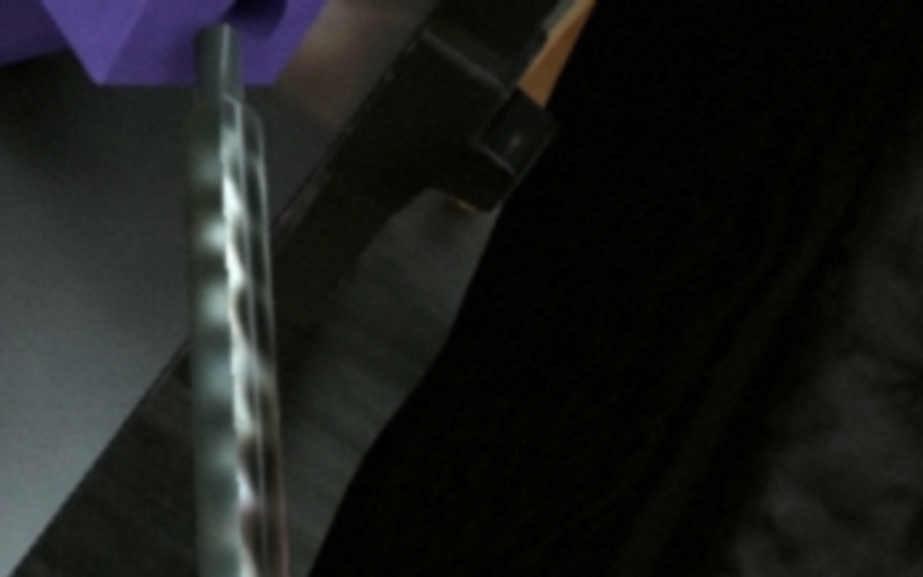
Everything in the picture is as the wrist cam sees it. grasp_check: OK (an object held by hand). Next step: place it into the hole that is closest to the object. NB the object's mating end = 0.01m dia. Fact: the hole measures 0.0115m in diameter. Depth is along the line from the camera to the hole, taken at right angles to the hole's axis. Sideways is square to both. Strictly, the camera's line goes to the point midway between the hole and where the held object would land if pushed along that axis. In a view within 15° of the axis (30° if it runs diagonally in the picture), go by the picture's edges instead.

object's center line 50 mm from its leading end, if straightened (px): [426, 337]
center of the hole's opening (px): [247, 23]
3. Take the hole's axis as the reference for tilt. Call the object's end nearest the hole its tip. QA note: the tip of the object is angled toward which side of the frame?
Right
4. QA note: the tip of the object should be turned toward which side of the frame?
Left
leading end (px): [216, 39]
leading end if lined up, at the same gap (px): [259, 40]
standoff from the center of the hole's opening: 3.0 mm
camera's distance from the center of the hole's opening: 22.5 cm
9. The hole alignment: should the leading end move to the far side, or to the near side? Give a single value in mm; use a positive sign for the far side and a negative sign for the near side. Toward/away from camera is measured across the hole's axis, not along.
6.5
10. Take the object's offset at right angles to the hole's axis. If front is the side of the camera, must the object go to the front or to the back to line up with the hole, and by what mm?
To the back, 6.5 mm.
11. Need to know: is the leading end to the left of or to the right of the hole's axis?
left
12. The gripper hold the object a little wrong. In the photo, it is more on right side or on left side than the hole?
Left side
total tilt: 27°
